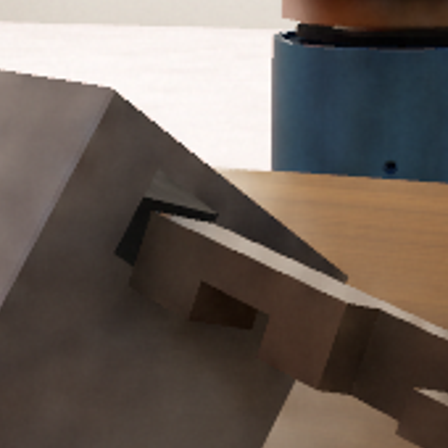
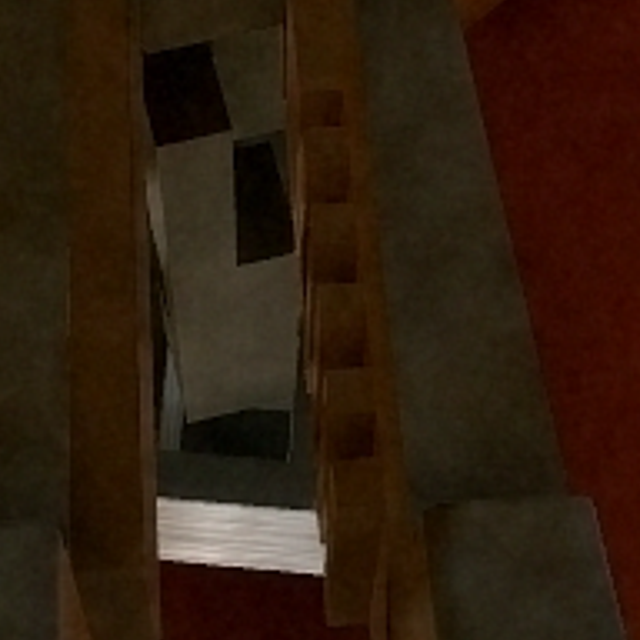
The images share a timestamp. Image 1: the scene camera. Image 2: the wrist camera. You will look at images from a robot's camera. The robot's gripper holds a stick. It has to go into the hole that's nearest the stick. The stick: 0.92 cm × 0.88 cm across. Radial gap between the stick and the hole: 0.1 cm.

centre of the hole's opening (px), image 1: [167, 233]
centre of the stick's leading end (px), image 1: [171, 254]
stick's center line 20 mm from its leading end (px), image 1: [290, 314]
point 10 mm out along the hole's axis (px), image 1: [228, 250]
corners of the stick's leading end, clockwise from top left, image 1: [151, 210], [213, 223], [189, 297], [127, 286]
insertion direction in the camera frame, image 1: [-0.56, -0.19, 0.80]
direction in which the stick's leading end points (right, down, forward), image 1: [-0.51, -0.31, 0.80]
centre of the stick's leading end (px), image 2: [228, 361]
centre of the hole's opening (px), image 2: [229, 392]
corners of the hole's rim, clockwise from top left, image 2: [170, 325], [299, 336], [289, 461], [157, 449]
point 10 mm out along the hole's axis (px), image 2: [227, 366]
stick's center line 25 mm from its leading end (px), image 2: [223, 242]
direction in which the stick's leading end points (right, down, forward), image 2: [0.01, 0.47, 0.88]
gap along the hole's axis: 2.0 mm
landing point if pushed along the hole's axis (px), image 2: [229, 366]
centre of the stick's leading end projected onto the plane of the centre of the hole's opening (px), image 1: [159, 251]
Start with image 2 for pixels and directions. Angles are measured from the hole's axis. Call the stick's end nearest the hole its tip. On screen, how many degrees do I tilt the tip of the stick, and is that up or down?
7°, up
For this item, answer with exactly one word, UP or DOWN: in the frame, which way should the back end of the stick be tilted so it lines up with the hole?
DOWN
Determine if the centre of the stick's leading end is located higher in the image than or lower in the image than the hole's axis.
higher
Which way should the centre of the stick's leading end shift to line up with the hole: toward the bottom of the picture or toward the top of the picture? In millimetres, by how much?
down, 2.2 mm
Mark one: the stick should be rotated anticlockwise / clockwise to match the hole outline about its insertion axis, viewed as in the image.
clockwise
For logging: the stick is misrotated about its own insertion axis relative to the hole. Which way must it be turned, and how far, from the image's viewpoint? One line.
clockwise 19 degrees
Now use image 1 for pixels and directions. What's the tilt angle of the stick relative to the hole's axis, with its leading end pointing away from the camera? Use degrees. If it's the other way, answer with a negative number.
1
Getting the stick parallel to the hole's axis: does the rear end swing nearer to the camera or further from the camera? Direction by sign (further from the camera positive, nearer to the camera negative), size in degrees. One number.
1
